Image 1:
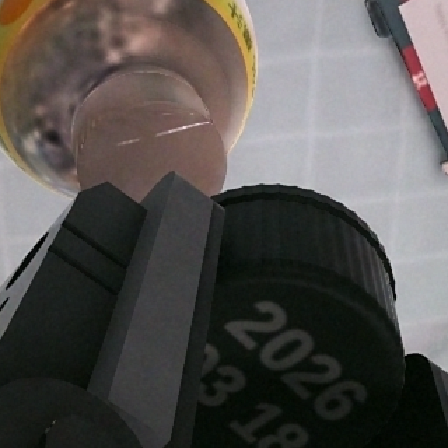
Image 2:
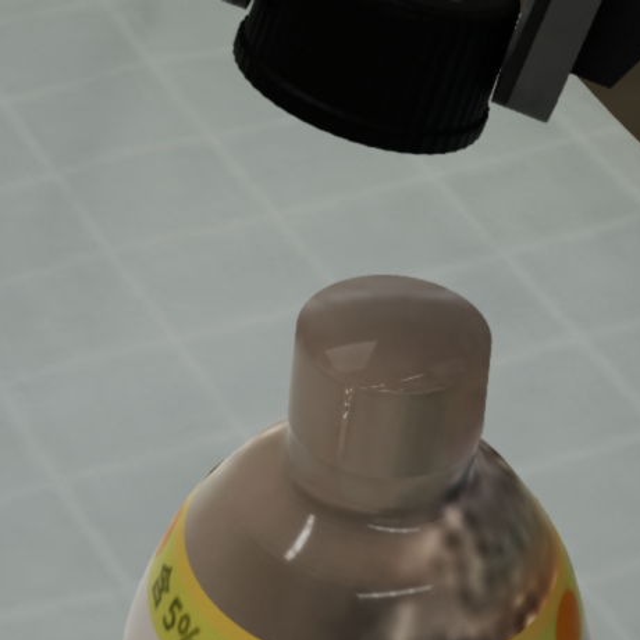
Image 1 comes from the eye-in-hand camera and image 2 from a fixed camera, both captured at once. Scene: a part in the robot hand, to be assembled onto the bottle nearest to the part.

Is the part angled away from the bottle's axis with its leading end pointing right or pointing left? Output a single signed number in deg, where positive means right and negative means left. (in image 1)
15.1

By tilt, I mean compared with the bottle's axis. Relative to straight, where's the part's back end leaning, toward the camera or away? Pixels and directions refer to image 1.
It's leaning toward the camera.

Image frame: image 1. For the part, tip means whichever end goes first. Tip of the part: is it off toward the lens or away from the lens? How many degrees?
Away from the lens, 5.1°
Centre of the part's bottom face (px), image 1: (270, 291)
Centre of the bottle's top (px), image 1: (154, 170)
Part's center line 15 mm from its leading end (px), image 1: (269, 371)
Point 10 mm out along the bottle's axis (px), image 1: (163, 197)
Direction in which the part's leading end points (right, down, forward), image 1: [0.04, -0.41, 0.91]
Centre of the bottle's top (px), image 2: (394, 332)
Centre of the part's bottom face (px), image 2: (357, 87)
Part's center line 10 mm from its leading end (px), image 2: (386, 10)
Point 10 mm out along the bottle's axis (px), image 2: (401, 269)
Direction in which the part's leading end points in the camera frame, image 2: [-0.29, 0.79, 0.55]
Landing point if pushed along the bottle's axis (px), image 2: (331, 351)
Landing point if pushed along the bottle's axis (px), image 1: (208, 162)

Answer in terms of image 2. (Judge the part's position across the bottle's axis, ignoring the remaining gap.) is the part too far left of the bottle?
yes

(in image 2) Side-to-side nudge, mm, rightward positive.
8 mm
